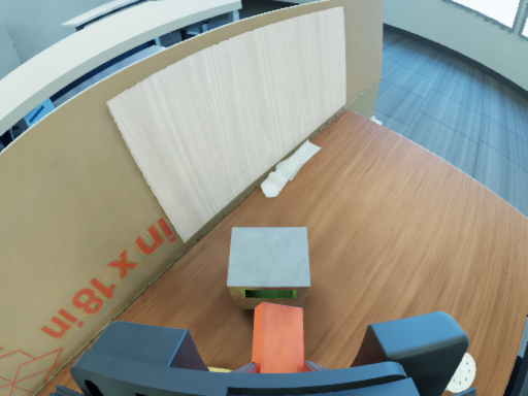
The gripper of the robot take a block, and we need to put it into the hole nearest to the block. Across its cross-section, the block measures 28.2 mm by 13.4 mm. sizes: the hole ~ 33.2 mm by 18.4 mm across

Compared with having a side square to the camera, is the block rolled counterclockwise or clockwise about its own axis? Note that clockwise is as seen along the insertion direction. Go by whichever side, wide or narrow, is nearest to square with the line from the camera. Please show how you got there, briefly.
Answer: Across its leading end, its midline runs from (258, 304) to (297, 310)
Square to the camera, that would run from (256, 307) to (300, 307)
So it's rolled about 27° clockwise
So: clockwise
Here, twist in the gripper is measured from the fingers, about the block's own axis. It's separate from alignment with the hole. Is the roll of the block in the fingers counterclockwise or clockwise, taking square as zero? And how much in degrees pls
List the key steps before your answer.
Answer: Across its leading end, its midline runs from (258, 304) to (297, 310)
Square in the fingers, that would run from (256, 307) to (300, 307)
So it's rolled about 28° clockwise
So: clockwise, 28°
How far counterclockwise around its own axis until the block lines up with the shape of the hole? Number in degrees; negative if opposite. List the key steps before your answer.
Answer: Across its leading end, its midline runs from (258, 304) to (297, 310)
Matched to the hole, that would run from (256, 307) to (300, 307)
So it's rolled about 26° clockwise
So: 26
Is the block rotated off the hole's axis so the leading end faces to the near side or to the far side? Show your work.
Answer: If it were straight, the block would be seen about 76° from end-on
It's seen about 71° from end-on
Its back end leans 76 - 71 = 5° to the near side, so its leading end points to the far side
So: far side
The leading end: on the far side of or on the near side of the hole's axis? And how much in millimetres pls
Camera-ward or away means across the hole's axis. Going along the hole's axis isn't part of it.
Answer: Can't tell exactly from this view: somewhere between 6.0 mm to the near side and 5.0 mm to the far side. A closer look or another angle would help.
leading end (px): (278, 308)
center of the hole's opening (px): (268, 294)
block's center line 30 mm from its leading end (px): (278, 353)
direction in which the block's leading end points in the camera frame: [0.03, -0.73, 0.68]
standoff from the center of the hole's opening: 9.5 mm
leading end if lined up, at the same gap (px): (268, 308)
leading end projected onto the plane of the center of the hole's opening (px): (278, 294)
